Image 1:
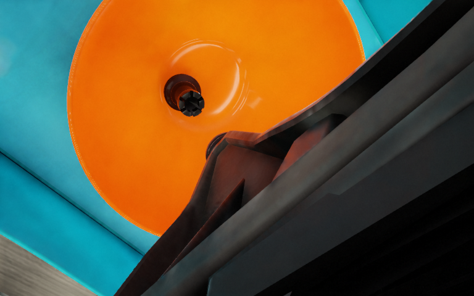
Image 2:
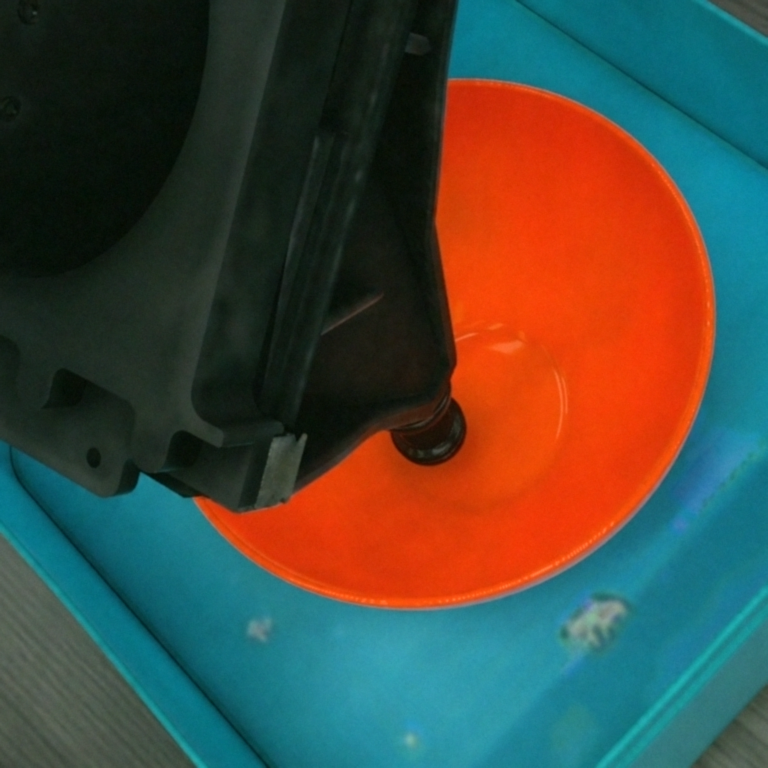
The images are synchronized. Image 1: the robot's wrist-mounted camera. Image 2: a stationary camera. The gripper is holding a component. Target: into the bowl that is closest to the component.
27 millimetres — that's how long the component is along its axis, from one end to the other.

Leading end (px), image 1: x=227, y=153
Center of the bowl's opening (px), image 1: x=234, y=112
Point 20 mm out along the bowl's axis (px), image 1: x=251, y=128
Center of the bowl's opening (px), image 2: x=420, y=323
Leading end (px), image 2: x=409, y=395
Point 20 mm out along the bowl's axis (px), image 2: x=394, y=279
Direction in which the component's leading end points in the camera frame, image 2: [0.24, 0.43, 0.87]
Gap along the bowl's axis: 1.0 mm
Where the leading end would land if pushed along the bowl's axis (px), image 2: x=410, y=397
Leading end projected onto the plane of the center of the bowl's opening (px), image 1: x=226, y=152
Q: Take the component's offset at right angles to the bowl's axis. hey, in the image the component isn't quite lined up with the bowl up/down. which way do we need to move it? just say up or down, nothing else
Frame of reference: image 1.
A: up
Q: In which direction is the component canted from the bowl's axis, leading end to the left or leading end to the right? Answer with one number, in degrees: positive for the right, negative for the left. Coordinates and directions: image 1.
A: -2
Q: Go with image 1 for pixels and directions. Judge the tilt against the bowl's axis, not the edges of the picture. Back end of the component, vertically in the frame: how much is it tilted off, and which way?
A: 4°, up
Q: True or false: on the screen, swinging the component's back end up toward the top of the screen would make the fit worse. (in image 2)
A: True
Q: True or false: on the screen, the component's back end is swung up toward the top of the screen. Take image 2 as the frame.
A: True
